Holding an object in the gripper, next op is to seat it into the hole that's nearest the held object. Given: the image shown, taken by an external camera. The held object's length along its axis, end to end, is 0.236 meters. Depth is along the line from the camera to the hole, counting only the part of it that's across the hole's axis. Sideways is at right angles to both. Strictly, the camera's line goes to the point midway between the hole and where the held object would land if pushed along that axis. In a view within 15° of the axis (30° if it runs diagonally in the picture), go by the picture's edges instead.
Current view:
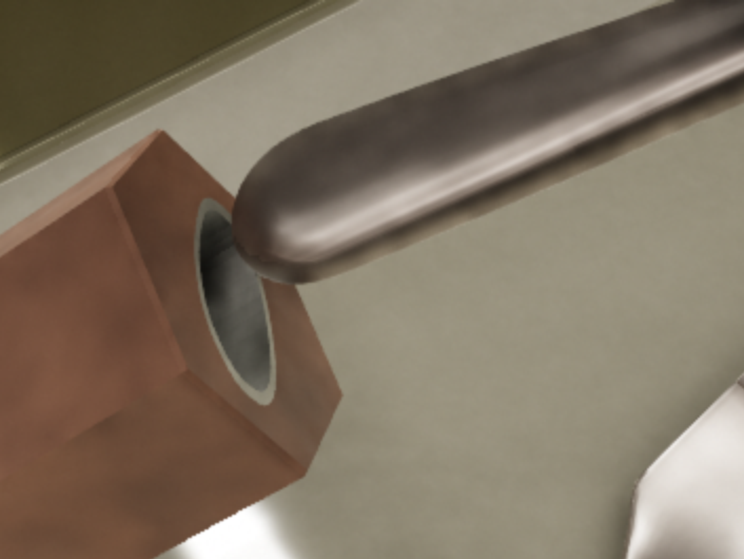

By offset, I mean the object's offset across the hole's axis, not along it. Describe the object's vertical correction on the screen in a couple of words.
Move it down

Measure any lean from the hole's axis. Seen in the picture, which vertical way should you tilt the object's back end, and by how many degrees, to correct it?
Up, 10°

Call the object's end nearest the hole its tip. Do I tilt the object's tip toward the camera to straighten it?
No.

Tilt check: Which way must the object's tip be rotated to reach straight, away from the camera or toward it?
The tip must be rotated 5° away from the camera.
